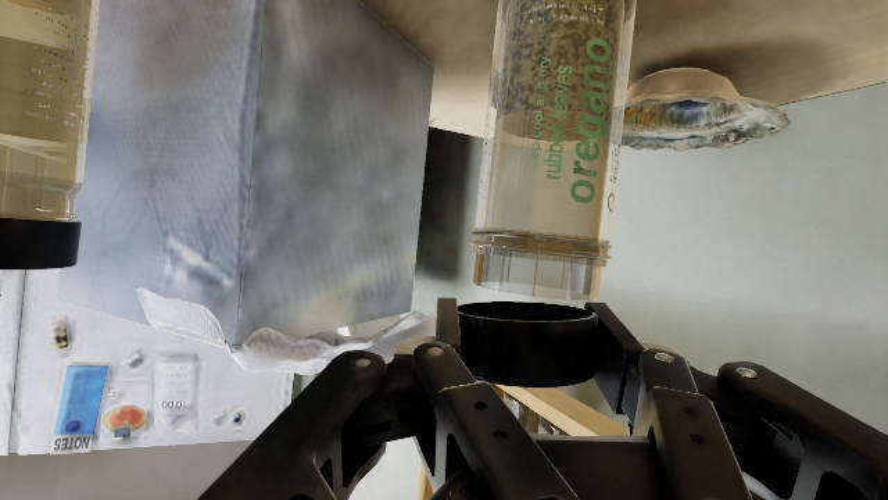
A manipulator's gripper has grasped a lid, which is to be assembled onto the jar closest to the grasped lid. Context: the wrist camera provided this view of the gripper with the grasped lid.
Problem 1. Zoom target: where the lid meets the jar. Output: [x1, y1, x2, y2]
[370, 180, 630, 440]
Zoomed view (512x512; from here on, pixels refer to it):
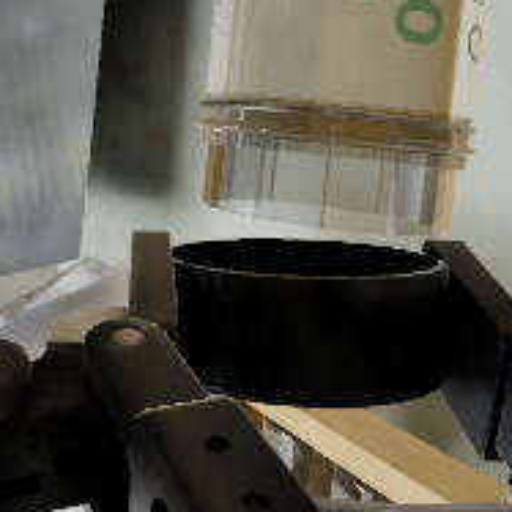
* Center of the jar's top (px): (322, 216)
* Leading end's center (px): (299, 255)
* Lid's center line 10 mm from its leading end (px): (298, 311)
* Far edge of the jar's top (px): (322, 207)
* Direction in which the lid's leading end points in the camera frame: [0.01, -1.00, -0.01]
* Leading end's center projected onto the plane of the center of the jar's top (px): (304, 216)
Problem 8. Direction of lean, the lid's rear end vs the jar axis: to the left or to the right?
Right
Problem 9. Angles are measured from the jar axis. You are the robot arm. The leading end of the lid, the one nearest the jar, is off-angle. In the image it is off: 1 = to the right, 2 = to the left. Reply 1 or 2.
2
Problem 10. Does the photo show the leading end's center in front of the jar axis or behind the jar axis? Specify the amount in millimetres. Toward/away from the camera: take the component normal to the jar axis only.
Hard to tell from this view: probably between 10.0 mm in front and 14.0 mm behind. A closer look or another angle would help.
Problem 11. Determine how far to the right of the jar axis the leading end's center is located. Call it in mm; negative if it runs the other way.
-3.2
